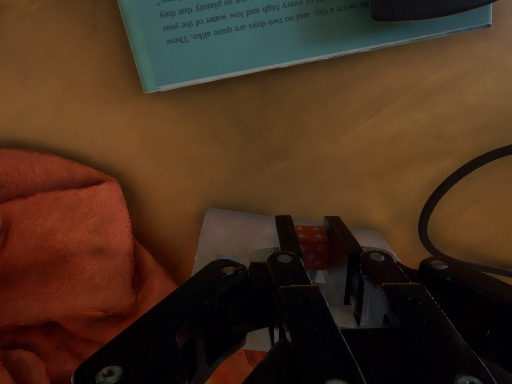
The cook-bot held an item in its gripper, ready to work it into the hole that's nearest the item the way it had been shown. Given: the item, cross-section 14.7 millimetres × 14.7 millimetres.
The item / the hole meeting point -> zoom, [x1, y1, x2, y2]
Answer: [250, 210, 350, 310]
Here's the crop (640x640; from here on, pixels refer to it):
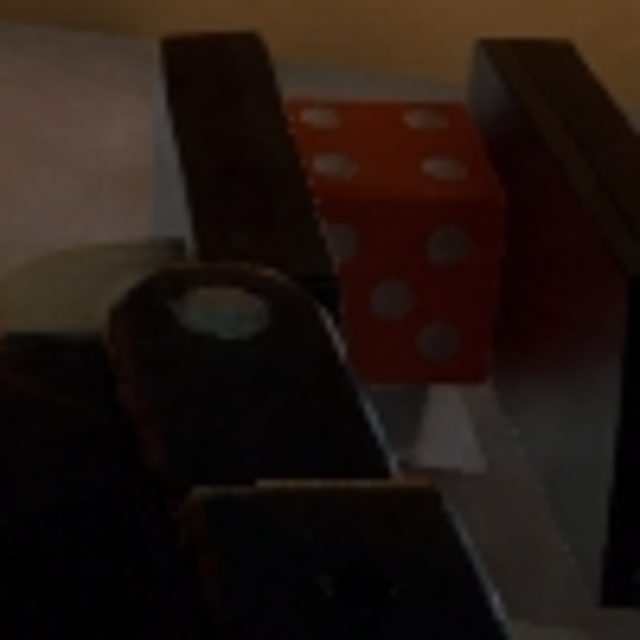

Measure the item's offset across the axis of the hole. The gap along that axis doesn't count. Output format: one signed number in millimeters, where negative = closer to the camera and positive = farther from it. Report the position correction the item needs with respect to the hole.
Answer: -2

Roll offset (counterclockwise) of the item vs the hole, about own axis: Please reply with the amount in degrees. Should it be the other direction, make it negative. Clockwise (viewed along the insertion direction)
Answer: -1.1

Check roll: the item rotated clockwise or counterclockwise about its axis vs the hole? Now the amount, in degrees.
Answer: 1.1° clockwise

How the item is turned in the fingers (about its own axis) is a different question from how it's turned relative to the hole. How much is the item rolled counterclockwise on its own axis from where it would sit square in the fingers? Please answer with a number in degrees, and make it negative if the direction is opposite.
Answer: -2.1

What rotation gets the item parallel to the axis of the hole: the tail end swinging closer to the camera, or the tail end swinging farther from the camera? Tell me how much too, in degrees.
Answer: 2.5° farther

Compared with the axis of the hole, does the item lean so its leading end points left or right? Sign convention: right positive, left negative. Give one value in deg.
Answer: 6.9

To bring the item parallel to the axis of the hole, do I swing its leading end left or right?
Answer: left

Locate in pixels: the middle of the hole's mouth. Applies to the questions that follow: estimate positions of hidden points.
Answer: (351, 393)

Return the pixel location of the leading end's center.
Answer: (363, 332)

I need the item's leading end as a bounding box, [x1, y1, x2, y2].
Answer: [248, 277, 488, 392]

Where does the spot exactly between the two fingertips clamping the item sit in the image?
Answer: (359, 166)

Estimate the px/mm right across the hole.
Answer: 14.6

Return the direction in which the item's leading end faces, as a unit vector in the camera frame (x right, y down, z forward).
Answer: [-0.04, 0.94, 0.35]

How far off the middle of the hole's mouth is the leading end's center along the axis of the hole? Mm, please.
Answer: 4 mm

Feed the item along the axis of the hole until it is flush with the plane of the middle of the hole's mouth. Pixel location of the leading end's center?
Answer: (352, 381)

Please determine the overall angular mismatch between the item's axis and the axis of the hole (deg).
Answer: 7.3
